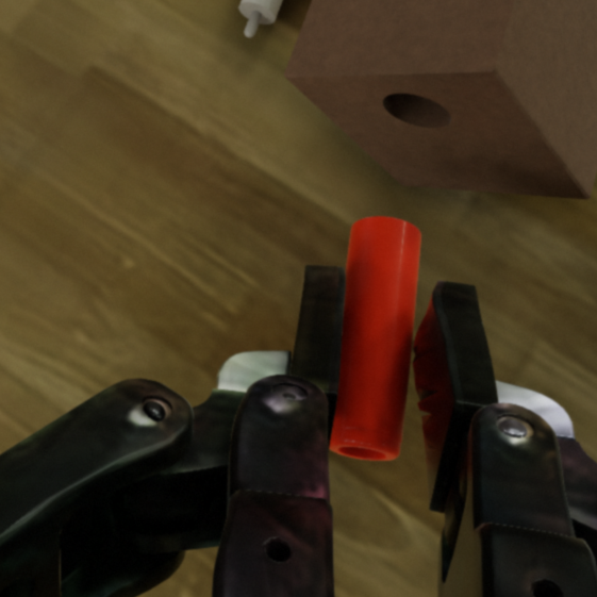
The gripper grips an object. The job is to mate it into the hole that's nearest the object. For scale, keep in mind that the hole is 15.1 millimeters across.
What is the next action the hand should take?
Swing the object's back end 10 deg to the left and 10 deg further from the camera, pivoting on its leading end. Move the object 1.6 mm to the left. Then slide it straight in.

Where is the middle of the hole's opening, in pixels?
[416, 111]

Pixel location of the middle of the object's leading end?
[386, 231]

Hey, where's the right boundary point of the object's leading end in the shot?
[421, 237]

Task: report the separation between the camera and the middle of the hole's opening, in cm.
18.5 cm
